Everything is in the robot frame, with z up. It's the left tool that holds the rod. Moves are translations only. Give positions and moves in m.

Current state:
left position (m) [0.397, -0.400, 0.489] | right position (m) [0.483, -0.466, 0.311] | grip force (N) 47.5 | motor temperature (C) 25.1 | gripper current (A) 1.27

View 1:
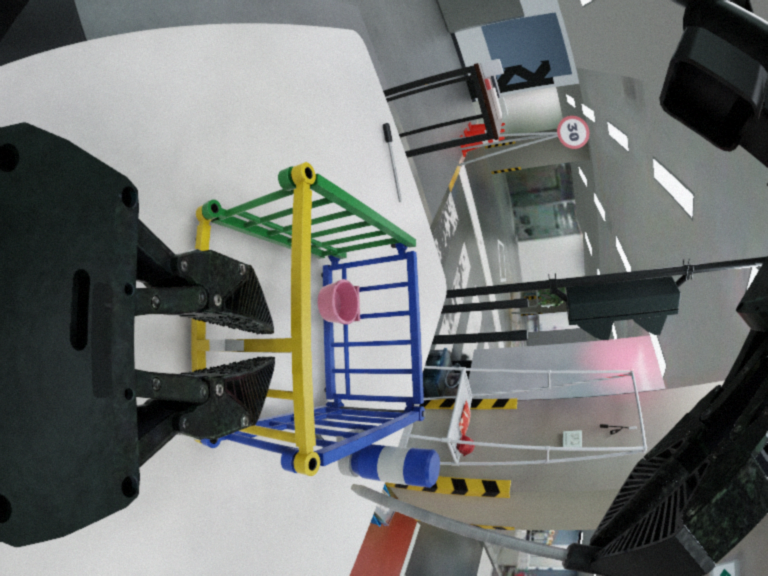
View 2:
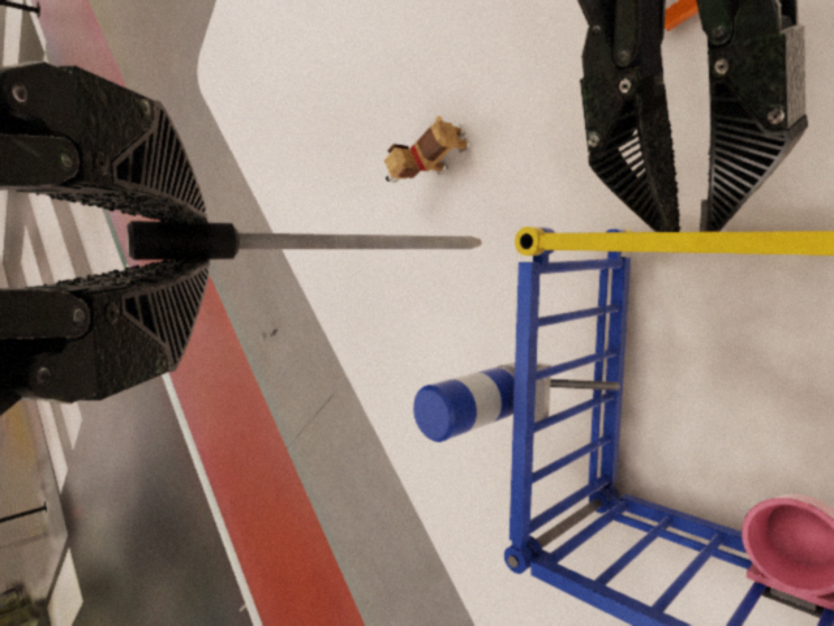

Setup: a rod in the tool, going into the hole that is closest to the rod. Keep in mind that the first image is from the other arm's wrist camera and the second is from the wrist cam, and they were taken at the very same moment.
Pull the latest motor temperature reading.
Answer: 25.1 C
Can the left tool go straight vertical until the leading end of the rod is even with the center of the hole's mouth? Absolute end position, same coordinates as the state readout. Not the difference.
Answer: [0.397, -0.400, 0.464]
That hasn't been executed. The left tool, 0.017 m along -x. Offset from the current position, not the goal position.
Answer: [-0.017, 0.000, 0.000]
